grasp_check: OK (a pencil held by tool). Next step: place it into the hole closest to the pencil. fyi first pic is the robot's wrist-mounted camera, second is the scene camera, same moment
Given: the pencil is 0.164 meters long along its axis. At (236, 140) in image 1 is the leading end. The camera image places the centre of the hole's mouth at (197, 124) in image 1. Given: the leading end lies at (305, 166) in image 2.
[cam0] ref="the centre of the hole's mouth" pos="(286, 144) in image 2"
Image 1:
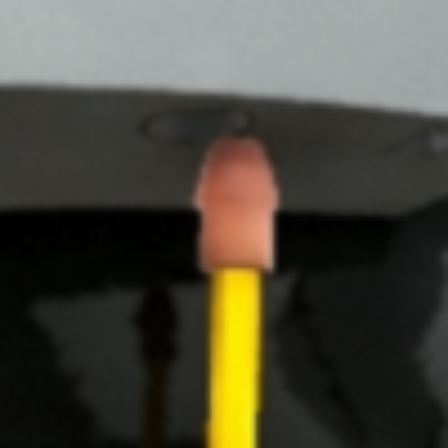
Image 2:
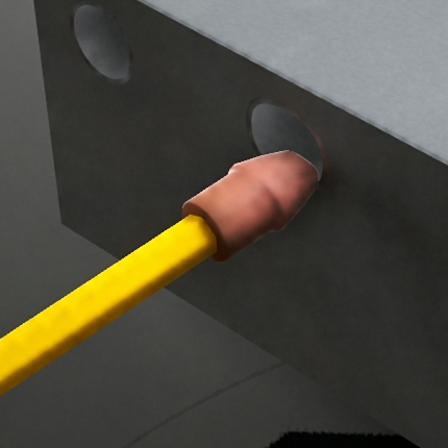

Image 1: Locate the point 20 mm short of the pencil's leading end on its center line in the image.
(236, 257)
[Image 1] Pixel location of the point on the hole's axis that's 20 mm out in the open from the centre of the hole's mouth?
(210, 240)
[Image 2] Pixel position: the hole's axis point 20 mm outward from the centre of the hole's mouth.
(202, 199)
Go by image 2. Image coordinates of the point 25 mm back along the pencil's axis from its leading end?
(190, 241)
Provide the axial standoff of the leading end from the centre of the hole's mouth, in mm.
2.5
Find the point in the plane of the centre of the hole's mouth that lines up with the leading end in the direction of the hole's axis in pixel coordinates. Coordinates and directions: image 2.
(315, 159)
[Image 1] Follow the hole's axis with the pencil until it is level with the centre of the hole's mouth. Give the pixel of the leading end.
(235, 126)
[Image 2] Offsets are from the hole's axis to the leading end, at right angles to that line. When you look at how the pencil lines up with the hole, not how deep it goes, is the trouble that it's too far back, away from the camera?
No
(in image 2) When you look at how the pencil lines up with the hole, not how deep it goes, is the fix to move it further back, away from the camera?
Yes
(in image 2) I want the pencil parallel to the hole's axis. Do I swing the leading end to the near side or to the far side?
far side
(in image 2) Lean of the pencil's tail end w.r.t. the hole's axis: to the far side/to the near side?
far side
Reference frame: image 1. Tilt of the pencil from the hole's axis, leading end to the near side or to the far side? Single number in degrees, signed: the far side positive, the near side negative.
-2.5
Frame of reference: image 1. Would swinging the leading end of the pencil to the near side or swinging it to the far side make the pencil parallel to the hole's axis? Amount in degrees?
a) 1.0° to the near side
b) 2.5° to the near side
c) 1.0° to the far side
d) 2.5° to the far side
d
